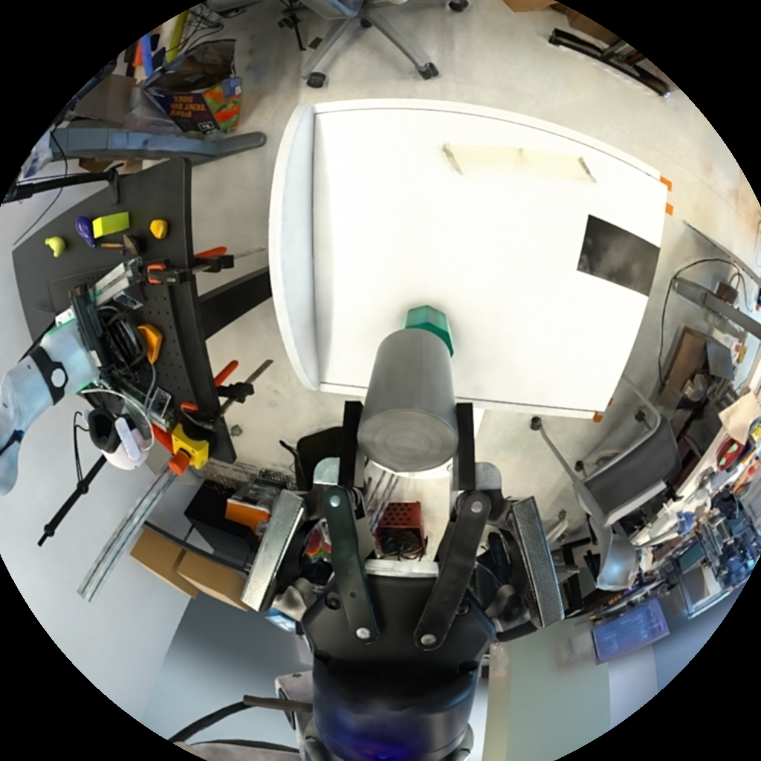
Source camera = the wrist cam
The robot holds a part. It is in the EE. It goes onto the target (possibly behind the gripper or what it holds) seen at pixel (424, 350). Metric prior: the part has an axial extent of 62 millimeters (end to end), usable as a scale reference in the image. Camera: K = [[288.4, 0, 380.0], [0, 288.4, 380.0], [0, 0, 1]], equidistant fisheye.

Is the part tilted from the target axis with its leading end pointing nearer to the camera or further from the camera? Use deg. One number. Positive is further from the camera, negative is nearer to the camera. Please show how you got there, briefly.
If it were straight, the part would be seen about 28° from end-on
It's seen about 35° from end-on
Its back end leans 35 - 28 = 7° further from the camera, so its leading end points nearer to the camera
=> -7
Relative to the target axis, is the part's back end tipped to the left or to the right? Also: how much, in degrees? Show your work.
Leading end at (413,359)
50 mm back along its center line: (408,424)
If it were straight, that would be at (407,413)
The difference has a component of 2.3 px to the right
At about 2.27 px/mm, that's 2.3 / 2.27 = 1.0 mm
Its back end leans asin(1.0 / 50) = 1° that way, so its leading end points to the left
=> Right, 1 degree
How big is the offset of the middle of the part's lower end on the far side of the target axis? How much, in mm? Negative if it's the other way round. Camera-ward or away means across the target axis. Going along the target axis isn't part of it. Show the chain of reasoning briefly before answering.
Leading end at (413,359), target at (424,350)
Gap along the axis ≈ 30.9 mm
Pushed straight on, it lands at (415,338)
Its miss has a component of 11.0 px nearer to the camera
Scale that way ≈ 1.34 px/mm
Offset = 11.0 / 1.34 = 8.2 mm
=> -8.2
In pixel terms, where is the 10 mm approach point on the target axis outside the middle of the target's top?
(424,356)
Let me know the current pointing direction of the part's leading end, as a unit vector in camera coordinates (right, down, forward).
[0.12, -0.64, 0.76]
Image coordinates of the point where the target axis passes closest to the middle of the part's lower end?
(423,372)
